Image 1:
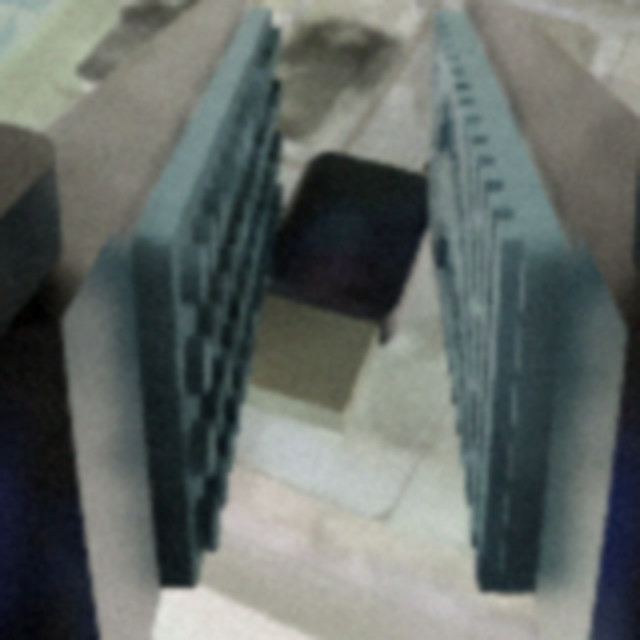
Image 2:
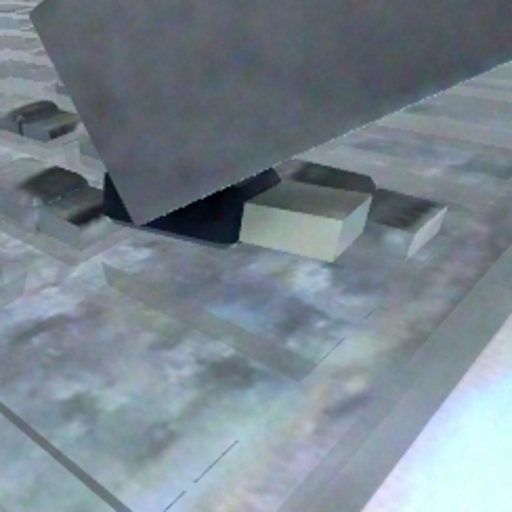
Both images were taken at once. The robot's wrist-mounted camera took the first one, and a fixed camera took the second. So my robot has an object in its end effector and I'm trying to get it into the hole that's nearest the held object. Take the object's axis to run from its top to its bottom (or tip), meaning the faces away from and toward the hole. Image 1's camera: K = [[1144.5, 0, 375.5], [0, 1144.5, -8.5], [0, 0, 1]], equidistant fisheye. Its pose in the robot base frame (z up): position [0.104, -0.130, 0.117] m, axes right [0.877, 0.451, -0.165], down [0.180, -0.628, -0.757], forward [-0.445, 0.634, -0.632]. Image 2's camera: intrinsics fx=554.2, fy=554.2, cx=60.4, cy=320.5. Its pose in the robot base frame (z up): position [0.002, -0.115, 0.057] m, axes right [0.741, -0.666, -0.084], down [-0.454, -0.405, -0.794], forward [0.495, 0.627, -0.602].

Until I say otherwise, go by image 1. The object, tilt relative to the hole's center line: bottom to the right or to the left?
left
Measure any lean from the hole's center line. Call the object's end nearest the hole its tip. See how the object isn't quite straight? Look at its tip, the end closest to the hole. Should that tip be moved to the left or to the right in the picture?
Right
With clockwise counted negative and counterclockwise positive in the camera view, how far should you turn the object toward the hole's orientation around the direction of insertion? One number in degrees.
-9.4°
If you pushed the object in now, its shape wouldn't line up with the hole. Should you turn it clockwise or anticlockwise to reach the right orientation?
Turn it clockwise.
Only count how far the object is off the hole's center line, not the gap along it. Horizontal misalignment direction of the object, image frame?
left
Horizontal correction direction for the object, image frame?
right
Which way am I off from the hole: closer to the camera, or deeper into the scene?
Deeper into the scene.
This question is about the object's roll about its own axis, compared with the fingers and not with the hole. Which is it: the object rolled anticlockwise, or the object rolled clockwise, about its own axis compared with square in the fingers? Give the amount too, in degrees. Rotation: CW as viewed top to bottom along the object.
17.7° clockwise
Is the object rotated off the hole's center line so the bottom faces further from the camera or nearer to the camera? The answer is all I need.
further
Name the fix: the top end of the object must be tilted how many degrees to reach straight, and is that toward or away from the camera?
3.8 degrees away from the camera
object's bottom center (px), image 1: [334, 304]
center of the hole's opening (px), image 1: [374, 352]
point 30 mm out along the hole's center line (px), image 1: [315, 167]
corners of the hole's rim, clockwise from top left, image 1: [367, 208], [524, 253], [382, 523], [212, 452]
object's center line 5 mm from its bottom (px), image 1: [333, 276]
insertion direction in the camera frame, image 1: [0.17, 0.76, 0.63]
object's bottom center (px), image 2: [222, 230]
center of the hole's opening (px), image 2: [232, 270]
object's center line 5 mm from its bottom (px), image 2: [228, 191]
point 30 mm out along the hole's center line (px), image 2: [262, 22]
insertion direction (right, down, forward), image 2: [0.08, 0.79, 0.60]
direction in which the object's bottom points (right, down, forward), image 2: [0.00, 0.88, 0.48]
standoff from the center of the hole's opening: 7.3 mm
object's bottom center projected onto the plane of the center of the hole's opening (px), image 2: [217, 279]
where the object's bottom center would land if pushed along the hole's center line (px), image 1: [348, 342]
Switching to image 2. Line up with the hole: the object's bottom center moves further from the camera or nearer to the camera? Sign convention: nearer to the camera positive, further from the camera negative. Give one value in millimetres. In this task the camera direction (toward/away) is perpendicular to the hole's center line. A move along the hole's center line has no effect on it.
-2.6
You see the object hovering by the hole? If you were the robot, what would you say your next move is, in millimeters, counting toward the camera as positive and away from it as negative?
-2.6 mm
